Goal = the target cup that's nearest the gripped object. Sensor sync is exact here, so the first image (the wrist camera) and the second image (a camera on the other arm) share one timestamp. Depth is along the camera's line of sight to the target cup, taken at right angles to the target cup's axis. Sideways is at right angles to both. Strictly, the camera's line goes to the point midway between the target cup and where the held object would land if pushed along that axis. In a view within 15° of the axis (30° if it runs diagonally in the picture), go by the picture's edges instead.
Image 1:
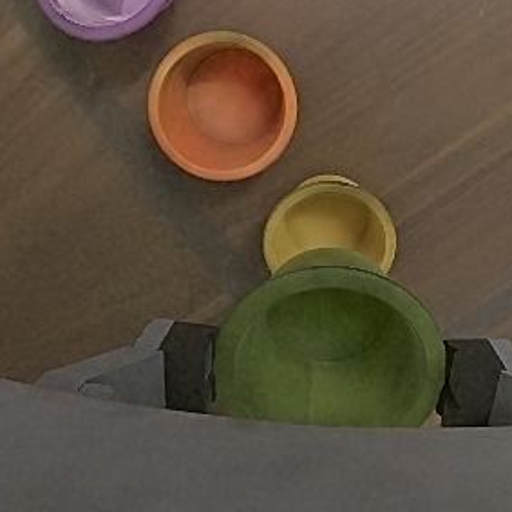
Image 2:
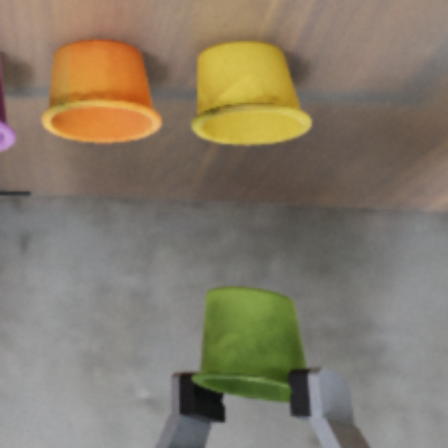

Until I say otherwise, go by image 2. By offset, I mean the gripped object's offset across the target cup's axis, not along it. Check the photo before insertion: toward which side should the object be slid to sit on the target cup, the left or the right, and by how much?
The right, 11.1 mm
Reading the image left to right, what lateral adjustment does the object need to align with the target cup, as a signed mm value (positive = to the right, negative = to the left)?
+11.1 mm
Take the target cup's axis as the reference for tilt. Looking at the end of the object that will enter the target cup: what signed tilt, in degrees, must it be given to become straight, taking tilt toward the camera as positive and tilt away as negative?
3°
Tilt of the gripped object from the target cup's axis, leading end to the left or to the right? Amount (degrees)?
4° right
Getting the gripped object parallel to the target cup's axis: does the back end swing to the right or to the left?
Right
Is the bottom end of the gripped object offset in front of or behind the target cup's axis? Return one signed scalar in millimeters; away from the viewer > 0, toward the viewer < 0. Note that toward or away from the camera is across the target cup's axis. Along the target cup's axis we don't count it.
-9.7
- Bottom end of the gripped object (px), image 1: (329, 309)
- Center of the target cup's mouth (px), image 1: (329, 246)
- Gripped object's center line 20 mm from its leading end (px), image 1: (329, 341)
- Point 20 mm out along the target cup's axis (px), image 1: (330, 266)
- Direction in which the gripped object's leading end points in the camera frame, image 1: [0.04, -0.15, 0.99]
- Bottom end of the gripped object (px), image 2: (249, 296)
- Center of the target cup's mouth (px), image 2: (250, 127)
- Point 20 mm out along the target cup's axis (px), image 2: (256, 167)
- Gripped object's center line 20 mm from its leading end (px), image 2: (252, 345)
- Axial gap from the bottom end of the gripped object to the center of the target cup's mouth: 80.5 mm
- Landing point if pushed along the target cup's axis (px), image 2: (225, 122)
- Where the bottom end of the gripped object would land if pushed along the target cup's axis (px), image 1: (326, 213)
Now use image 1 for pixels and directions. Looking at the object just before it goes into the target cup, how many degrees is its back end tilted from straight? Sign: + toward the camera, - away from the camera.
+5°
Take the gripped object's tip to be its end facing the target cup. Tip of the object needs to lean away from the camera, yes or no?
No
